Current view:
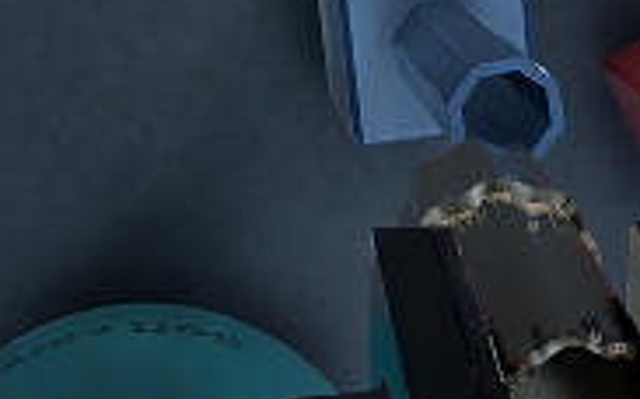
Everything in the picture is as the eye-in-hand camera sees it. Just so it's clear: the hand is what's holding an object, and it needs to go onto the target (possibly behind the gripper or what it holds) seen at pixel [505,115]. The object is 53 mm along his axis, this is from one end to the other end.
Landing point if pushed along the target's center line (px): (446, 170)
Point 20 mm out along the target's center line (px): (541, 152)
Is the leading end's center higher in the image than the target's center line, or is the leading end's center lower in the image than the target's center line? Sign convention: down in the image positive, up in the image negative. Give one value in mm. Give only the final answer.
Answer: +6.4
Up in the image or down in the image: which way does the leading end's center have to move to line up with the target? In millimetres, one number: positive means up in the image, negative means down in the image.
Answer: +6.4
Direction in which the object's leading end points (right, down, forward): [0.03, -0.32, 0.95]
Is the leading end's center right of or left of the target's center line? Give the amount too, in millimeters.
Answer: 6.4 mm left
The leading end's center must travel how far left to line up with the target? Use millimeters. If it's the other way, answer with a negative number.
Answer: -6.4
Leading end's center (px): (478, 216)
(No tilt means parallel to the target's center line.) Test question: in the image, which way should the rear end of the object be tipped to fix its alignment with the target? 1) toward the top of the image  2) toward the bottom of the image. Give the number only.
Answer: 1
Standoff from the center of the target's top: 21.4 mm
